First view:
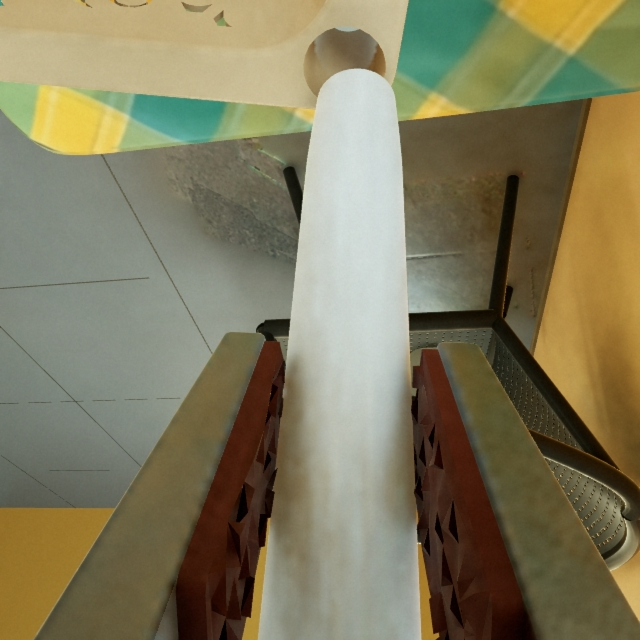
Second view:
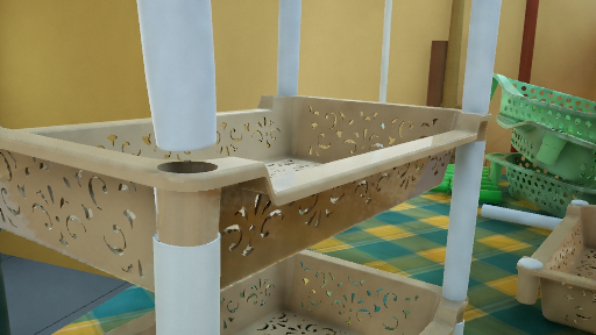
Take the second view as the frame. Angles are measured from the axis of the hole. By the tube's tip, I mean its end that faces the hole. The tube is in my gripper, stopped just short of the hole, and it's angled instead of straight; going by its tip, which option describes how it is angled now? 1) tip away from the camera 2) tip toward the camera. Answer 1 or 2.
1
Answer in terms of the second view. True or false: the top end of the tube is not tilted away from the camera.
True
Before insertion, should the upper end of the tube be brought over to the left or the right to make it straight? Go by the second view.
right
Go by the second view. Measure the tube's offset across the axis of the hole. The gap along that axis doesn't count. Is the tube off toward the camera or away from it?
toward
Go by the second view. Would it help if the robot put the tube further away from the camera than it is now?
Yes
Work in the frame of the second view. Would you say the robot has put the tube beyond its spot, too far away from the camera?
No
